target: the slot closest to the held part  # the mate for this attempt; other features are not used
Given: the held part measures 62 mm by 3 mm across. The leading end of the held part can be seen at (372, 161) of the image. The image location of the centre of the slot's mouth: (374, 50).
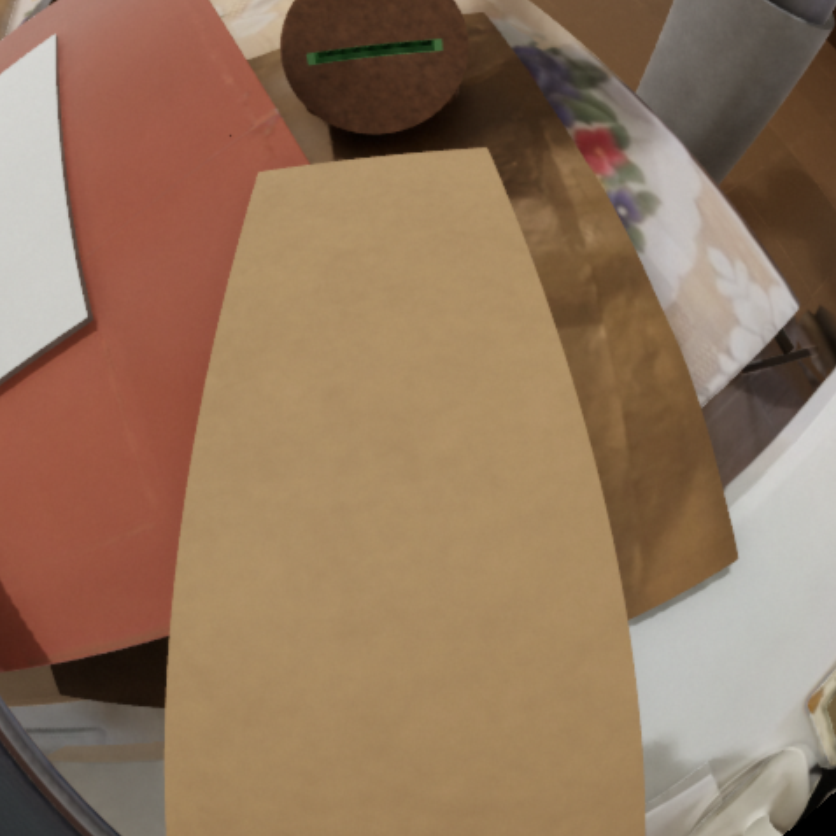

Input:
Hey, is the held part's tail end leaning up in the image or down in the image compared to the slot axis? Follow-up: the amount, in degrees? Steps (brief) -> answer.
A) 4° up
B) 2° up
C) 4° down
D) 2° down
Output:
Leading end at (372, 161)
50 mm back along its center line: (378, 304)
If it were straight, that would be at (370, 290)
The difference has a component of 15.2 px down in the image
At about 3.93 px/mm, that's 15.2 / 3.93 = 3.9 mm
Its tail end leans asin(3.9 / 50) = 4° that way, so its leading end points up in the image
Answer: C
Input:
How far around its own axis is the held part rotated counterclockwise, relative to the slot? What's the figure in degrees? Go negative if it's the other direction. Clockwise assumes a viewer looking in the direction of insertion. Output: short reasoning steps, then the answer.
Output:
Across its leading end, its midline runs from (259, 176) to (487, 151)
Matched to the slot, that would run from (259, 177) to (487, 151)
So it's rolled about 0°
Answer: 0
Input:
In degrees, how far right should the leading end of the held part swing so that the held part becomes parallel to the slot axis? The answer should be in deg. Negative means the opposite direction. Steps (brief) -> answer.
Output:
Leading end at (372, 161)
50 mm back along its center line: (378, 304)
If it were straight, that would be at (370, 290)
The difference has a component of 8.5 px right
At about 5.45 px/mm, that's 8.5 / 5.45 = 1.6 mm
Its tail end leans asin(1.6 / 50) = 2° that way, so its leading end points left
Answer: 2
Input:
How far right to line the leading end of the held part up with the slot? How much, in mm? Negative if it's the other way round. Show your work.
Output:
Leading end at (372, 161), slot at (374, 50)
Gap along the axis ≈ 144.8 mm
Pushed straight in, it lands at (374, 42)
Its miss has a component of 0.2 px left
Scale that way ≈ 1.86 px/mm
Offset = 0.2 / 1.86 = 0.1 mm
Answer: 0.1
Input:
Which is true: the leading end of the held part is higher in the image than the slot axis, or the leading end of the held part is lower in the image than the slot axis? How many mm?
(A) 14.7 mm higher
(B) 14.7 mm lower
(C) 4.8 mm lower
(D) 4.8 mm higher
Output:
D
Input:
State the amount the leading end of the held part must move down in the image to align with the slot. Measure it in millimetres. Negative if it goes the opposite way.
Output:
4.8
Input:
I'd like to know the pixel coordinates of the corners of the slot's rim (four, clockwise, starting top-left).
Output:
(314, 53), (434, 40), (434, 50), (315, 63)
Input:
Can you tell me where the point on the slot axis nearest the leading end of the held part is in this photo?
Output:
(372, 177)
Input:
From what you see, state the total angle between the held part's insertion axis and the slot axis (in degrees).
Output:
5°
